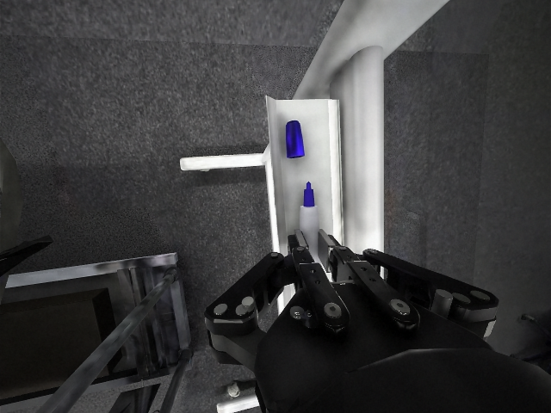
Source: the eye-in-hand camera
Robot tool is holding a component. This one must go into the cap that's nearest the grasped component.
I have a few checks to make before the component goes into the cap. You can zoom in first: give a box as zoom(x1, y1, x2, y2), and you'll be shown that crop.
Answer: zoom(250, 110, 350, 210)
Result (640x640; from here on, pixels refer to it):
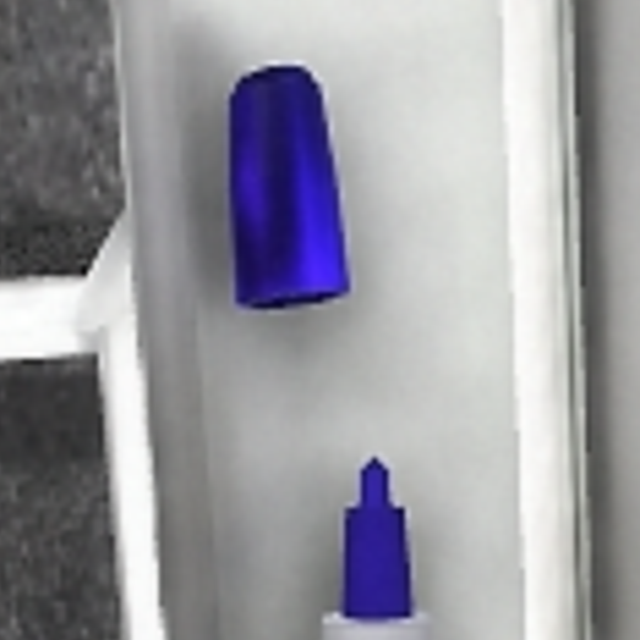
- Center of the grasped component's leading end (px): [373, 455]
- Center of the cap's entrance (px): [293, 300]
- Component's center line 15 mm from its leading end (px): [376, 565]
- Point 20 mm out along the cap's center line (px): [307, 451]
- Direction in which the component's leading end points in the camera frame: [-0.05, -0.99, -0.14]
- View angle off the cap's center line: 83°
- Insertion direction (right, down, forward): [-0.11, -0.98, -0.14]
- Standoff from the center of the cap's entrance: 21.6 mm
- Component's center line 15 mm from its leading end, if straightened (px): [383, 565]
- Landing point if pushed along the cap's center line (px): [360, 293]
